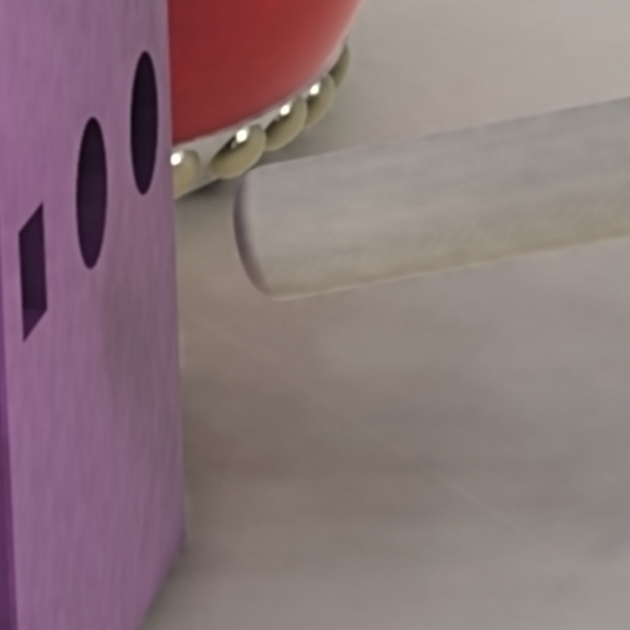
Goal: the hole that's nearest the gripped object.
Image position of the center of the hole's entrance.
(91, 193)
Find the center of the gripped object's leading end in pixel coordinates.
(247, 237)
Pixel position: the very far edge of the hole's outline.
(107, 193)
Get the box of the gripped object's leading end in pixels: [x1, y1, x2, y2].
[226, 174, 267, 300]
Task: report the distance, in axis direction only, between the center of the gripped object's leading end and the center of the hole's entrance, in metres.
0.0169 m
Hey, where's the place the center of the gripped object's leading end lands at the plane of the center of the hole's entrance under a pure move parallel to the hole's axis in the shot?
(83, 234)
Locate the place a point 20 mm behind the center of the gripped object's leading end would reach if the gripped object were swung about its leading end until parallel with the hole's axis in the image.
(443, 241)
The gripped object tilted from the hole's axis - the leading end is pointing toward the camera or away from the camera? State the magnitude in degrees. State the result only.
Away, 6°
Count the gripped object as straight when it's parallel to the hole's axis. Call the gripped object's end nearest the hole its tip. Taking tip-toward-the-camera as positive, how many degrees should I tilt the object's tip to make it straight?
6 degrees
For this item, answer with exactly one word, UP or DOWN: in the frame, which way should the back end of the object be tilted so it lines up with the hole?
DOWN
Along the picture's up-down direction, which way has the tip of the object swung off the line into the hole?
Downward
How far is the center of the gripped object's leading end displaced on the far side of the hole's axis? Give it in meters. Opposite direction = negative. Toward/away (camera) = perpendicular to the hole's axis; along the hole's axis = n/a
-0.0039
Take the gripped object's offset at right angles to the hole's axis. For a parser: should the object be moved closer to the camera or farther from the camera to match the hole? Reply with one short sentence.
It should be moved farther from the camera.
